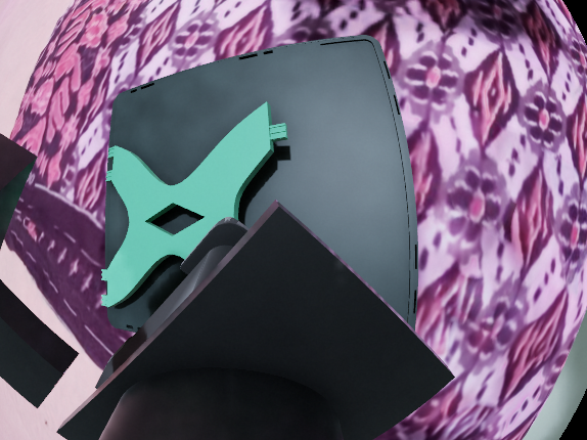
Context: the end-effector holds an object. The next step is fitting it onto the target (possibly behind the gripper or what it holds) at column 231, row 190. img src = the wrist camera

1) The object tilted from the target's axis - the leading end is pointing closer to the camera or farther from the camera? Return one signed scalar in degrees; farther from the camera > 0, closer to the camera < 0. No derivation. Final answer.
-6
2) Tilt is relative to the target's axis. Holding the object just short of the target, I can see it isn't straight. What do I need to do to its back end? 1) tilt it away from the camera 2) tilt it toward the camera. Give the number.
2
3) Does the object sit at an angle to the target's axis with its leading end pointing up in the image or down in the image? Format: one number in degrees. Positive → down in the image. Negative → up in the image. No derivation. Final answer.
0
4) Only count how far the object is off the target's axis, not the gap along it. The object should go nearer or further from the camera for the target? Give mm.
Nearer, 24 mm.
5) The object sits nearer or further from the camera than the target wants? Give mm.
Further, 24 mm.
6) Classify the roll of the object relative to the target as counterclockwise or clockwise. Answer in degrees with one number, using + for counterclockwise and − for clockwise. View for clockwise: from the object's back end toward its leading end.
0
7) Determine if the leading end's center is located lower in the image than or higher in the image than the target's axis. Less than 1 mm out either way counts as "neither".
lower
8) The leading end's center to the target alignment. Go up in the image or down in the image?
up
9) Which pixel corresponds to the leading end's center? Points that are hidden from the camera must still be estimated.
(179, 220)
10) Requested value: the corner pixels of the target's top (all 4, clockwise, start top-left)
(112, 95), (376, 33), (412, 353), (107, 326)
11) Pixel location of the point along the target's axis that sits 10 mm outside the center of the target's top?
(226, 187)
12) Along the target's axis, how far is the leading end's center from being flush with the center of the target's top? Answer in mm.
13 mm
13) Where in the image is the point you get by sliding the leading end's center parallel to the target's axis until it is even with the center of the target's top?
(189, 221)
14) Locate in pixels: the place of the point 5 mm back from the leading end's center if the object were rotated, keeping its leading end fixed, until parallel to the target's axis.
(175, 219)
